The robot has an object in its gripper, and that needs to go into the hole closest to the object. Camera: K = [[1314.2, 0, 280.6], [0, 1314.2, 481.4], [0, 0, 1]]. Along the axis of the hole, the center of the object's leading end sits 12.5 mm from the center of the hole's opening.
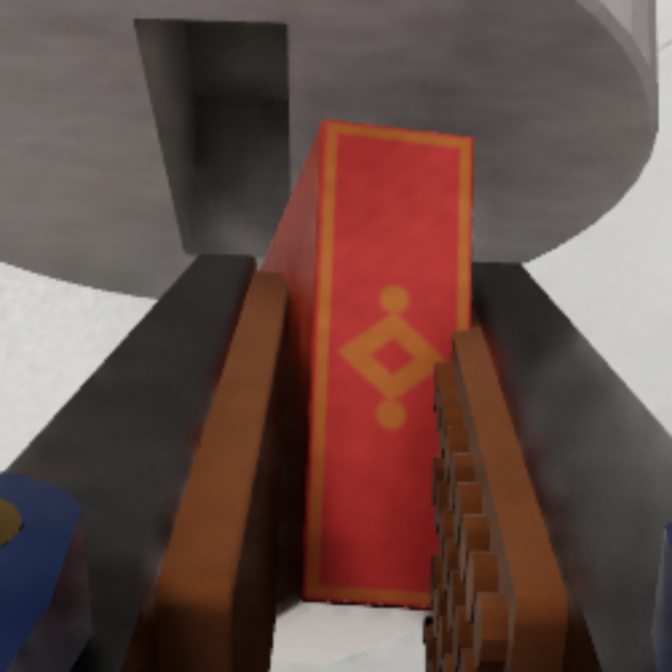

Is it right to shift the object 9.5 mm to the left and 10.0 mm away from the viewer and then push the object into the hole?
Not yet. Twist the object 10.4° anticlockwise, as seen from its rear end. Then make that move, and slide it straight in.

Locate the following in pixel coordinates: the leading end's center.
(332, 249)

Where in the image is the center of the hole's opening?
(226, 160)

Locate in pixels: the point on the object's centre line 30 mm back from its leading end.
(317, 616)

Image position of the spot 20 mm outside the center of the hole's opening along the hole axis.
(214, 369)

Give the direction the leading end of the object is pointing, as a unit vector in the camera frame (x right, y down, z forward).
[0.05, -0.97, 0.22]

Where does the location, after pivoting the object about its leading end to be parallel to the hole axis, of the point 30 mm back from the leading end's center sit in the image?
(319, 615)

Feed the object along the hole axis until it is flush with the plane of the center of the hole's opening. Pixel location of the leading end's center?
(338, 110)

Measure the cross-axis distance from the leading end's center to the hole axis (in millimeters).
13.8 mm
